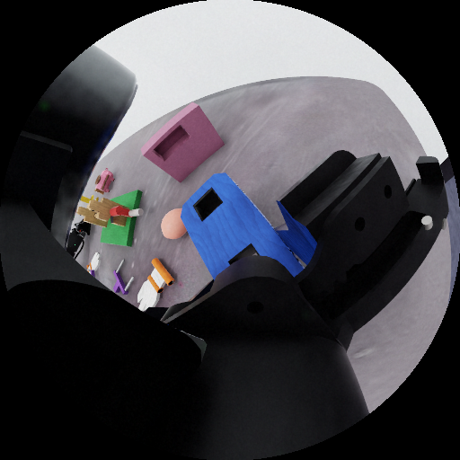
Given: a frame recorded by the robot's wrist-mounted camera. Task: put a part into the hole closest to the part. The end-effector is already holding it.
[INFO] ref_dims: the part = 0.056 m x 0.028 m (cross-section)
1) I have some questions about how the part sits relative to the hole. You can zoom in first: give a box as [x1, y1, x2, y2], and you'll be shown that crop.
[90, 60, 300, 270]
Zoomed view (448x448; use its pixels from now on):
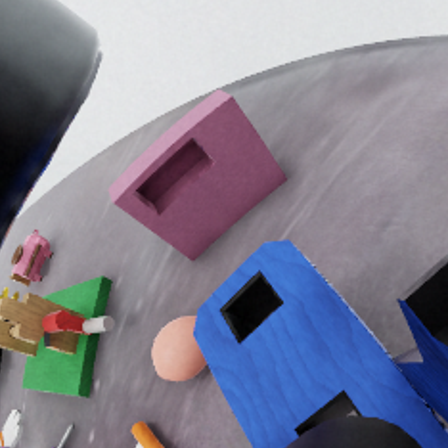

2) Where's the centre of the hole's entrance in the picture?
(174, 177)

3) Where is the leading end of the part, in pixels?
(248, 287)

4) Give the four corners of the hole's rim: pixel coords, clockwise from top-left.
(132, 194), (193, 136), (216, 163), (159, 215)

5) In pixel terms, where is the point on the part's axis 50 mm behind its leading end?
(307, 374)

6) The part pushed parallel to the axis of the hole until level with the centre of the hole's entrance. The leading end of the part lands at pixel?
(165, 171)

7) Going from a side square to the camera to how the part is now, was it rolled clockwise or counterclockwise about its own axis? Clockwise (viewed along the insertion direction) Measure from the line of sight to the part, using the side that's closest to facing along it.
counterclockwise

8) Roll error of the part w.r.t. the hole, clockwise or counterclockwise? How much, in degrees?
counterclockwise, 5.3 degrees

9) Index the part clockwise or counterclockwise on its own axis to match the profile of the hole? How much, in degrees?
clockwise, 5.3 degrees

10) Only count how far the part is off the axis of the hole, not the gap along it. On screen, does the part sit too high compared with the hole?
Yes

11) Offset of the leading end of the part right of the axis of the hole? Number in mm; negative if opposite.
-5.7

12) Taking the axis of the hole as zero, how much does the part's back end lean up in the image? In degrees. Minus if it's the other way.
0.0
